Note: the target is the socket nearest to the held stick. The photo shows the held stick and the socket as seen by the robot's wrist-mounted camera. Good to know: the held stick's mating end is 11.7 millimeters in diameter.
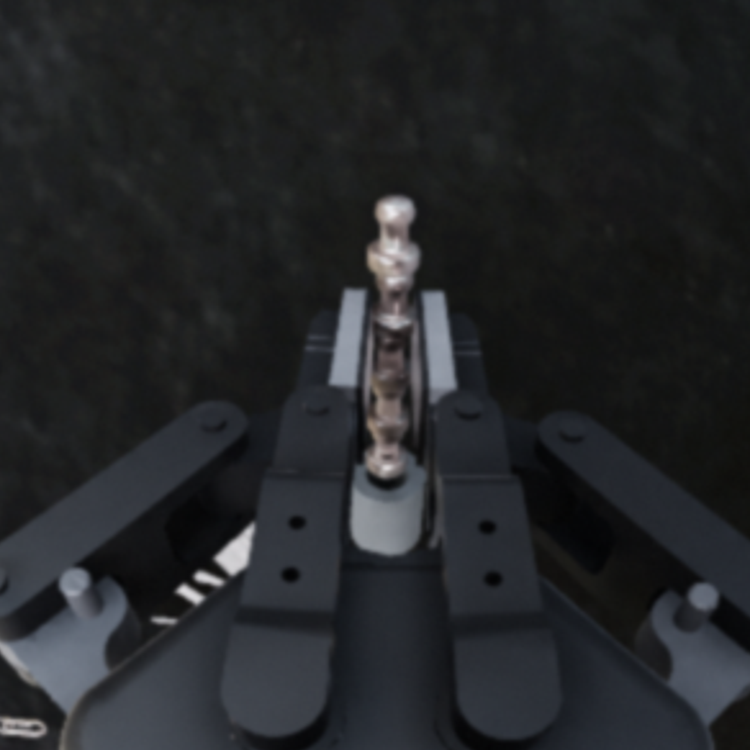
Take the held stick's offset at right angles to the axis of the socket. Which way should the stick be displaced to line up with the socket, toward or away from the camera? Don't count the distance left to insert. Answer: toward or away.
away

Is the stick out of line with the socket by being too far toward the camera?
Yes

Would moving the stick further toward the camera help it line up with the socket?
No
